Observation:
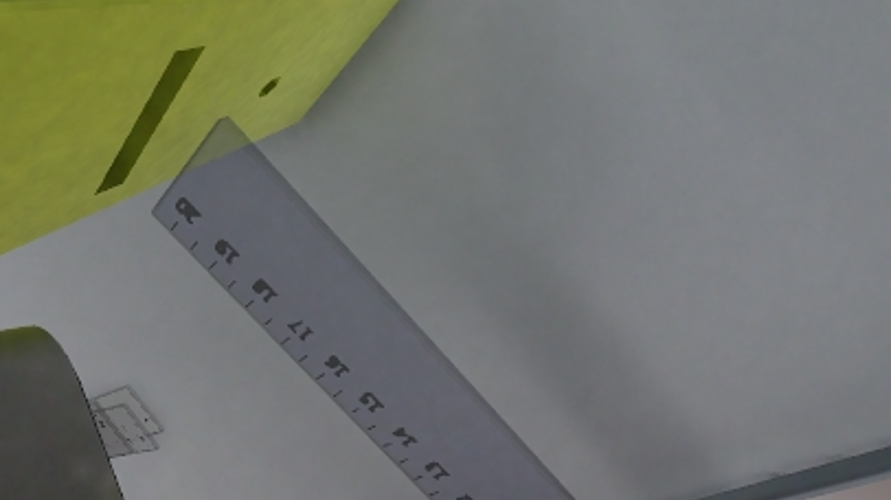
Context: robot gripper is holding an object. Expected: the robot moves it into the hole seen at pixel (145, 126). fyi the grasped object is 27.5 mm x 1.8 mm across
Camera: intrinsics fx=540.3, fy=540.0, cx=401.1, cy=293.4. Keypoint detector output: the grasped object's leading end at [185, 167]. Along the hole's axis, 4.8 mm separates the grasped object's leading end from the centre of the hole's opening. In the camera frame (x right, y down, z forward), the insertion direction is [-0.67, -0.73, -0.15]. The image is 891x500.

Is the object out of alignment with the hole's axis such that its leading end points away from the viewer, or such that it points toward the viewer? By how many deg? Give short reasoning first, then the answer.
Leading end at [185, 167]
50 mm back along its center line: [375, 368]
If it were straight, that would be at [377, 369]
The difference has a component of 1.2 px away from the viewer
At about 1.14 px/mm, that's 1.2 / 1.14 = 1.1 mm
Its rear end leans asin(1.1 / 50) = 1° that way, so its leading end points toward the viewer
Final answer: toward, 1°
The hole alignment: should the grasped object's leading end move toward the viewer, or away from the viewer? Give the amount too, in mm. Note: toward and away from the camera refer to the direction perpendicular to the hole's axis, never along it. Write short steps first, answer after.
Leading end at [185, 167], hole at [145, 126]
Gap along the axis ≈ 4.8 mm
Pushed straight in, it lands at [165, 145]
Its miss has a component of 27.4 px away from the viewer
Scale that way ≈ 2.23 px/mm
Offset = 27.4 / 2.23 = 12.3 mm
Final answer: toward, 12.3 mm
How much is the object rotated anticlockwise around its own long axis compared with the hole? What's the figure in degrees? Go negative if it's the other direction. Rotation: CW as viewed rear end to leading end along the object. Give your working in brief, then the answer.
Across its leading end, its midline runs from [153, 211] to [223, 115]
Matched to the hole, that would run from [153, 210] to [223, 115]
So it's rolled about 1° clockwise
Final answer: -1
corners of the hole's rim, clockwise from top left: [175, 51], [206, 45], [123, 183], [94, 195]
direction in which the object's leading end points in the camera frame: [-0.66, -0.73, -0.17]
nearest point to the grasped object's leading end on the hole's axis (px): [168, 151]
